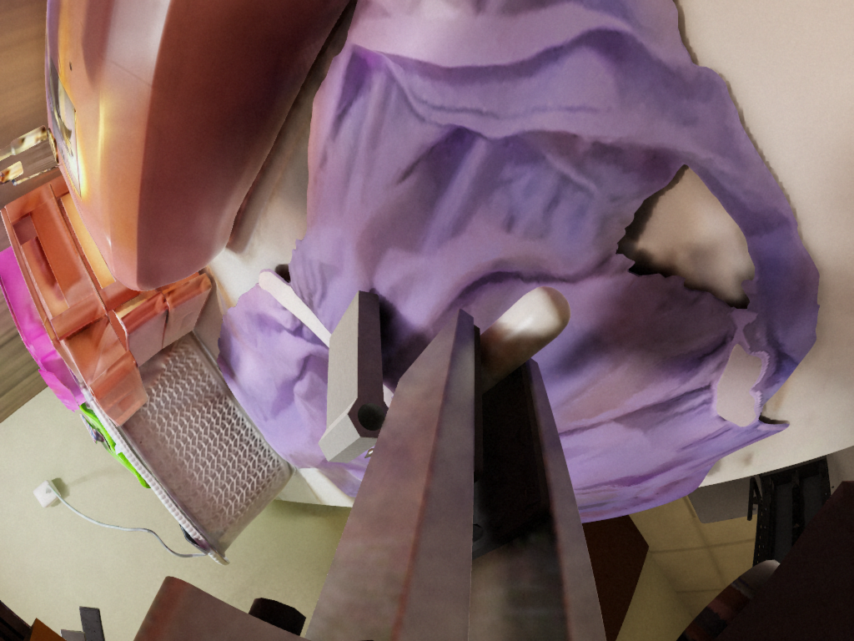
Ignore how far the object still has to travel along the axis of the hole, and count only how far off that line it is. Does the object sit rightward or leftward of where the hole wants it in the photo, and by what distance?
Leftward, 2.6 mm
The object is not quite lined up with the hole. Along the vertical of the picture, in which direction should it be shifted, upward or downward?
Upward
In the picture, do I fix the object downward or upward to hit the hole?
Fix it upward in the picture.
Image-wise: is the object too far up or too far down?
Too far down
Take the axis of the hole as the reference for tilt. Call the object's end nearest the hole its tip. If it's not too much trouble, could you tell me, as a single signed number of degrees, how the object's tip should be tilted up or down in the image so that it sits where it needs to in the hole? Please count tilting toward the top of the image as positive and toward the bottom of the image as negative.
+7°
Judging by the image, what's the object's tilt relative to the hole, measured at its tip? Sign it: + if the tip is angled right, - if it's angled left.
-5°
